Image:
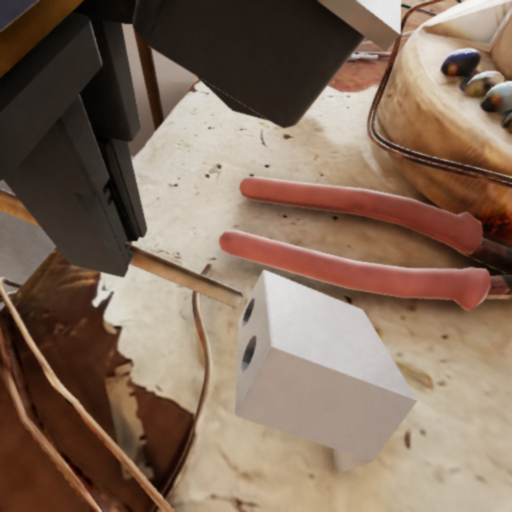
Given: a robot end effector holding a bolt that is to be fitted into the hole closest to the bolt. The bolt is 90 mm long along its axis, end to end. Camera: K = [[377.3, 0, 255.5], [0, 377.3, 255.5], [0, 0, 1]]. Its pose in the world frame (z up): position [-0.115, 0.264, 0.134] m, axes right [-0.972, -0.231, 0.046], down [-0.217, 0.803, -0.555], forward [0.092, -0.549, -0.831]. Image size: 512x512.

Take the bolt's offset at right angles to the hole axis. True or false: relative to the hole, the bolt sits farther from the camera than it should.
False
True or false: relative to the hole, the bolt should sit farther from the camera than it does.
True
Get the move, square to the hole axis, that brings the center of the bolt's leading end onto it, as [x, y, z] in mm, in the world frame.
[2.3, -0.6, -7.1]
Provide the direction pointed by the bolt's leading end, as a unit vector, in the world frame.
[-0.92, -0.01, -0.39]
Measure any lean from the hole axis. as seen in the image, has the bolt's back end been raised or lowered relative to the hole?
it's been raised.
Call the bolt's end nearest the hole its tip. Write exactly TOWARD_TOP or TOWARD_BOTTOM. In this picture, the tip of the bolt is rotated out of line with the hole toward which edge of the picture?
TOWARD_BOTTOM
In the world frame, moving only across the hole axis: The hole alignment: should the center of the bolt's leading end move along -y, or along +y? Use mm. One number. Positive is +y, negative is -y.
-0.6
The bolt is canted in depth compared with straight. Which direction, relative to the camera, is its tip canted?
Away from the camera
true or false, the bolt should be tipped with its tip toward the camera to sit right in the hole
true
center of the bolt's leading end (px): (240, 300)
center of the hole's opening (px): (248, 312)
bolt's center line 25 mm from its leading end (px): (167, 270)
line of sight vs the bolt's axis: 75 degrees
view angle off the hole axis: 78 degrees
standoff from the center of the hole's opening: 5.4 mm
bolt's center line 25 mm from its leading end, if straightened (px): (166, 272)
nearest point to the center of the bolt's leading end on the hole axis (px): (233, 306)
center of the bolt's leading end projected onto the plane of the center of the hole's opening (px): (255, 306)
